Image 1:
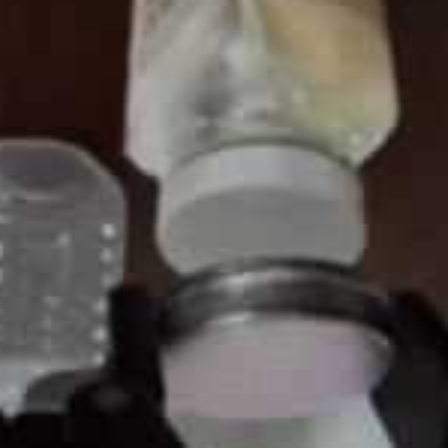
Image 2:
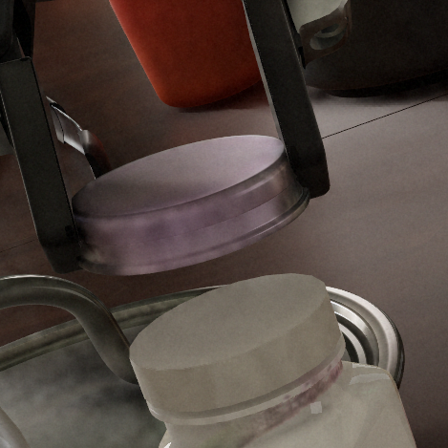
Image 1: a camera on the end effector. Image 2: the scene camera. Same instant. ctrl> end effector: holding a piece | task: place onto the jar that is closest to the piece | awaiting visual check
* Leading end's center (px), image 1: [265, 318]
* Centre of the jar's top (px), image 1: [261, 244]
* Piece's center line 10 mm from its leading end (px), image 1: [269, 372]
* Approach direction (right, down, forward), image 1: [0.08, -0.85, 0.52]
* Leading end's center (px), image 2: [193, 229]
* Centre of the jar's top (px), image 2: [227, 319]
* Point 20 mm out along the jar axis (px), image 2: [191, 222]
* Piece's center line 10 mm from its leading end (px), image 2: [178, 178]
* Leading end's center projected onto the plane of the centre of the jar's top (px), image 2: [223, 312]
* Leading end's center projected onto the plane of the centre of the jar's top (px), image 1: [264, 231]
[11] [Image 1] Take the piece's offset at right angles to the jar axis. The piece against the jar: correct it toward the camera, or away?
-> away
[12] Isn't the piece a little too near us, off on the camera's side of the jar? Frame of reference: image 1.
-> Yes
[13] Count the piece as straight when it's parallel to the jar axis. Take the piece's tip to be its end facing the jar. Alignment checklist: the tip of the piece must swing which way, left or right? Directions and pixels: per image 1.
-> right
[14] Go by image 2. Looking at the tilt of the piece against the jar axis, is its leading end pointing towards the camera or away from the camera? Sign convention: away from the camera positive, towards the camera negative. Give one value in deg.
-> 0
